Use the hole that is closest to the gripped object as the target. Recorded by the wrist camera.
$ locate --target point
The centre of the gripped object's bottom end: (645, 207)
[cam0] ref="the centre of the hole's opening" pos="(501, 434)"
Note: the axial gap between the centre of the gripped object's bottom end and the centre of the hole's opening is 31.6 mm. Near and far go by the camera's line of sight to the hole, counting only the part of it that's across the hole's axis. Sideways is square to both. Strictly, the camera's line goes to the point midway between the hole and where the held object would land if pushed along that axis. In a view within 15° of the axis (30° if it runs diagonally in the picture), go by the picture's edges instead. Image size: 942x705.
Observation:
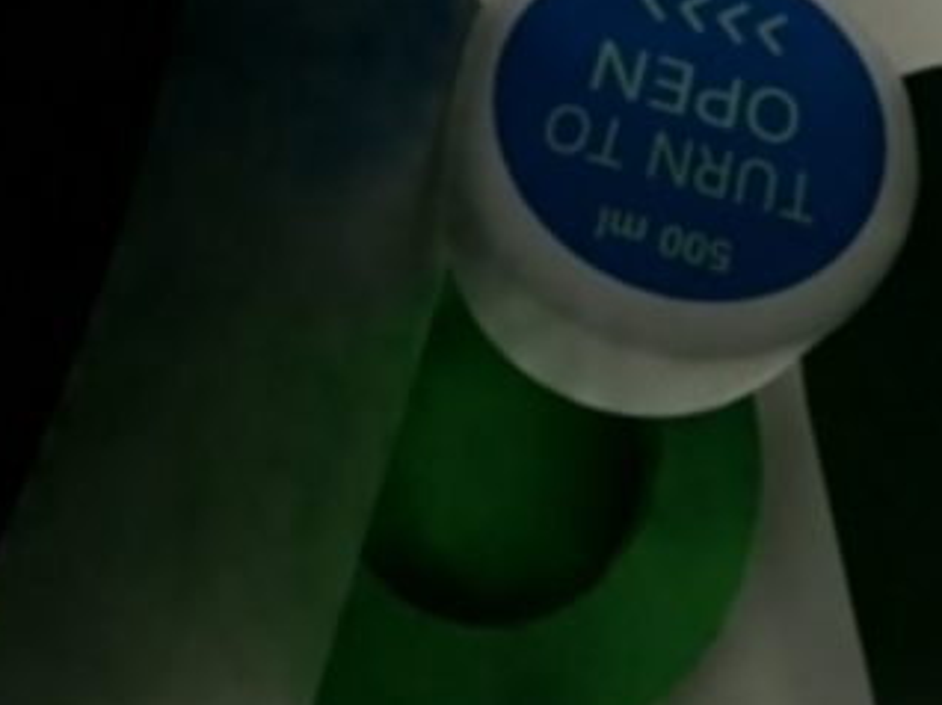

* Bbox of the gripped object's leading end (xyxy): [442, 39, 836, 416]
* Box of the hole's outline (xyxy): [330, 277, 662, 625]
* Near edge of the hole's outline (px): (425, 611)
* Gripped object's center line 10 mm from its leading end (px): (672, 150)
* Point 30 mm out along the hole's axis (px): (531, 343)
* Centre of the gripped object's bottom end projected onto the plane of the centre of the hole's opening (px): (585, 334)

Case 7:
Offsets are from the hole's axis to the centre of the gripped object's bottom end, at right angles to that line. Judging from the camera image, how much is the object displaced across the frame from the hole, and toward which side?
4 mm toward the right

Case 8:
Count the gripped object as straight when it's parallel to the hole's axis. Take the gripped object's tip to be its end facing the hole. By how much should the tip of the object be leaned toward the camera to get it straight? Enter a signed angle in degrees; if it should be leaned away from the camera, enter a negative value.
3°

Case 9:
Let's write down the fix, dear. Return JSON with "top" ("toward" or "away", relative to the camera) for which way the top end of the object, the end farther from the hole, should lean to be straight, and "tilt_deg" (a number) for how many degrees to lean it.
{"top": "away", "tilt_deg": 3}

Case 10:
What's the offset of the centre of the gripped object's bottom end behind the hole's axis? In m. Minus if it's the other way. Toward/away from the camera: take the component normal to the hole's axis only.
0.012

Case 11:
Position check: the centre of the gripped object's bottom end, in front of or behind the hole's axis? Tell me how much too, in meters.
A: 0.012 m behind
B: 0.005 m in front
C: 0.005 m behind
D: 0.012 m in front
A
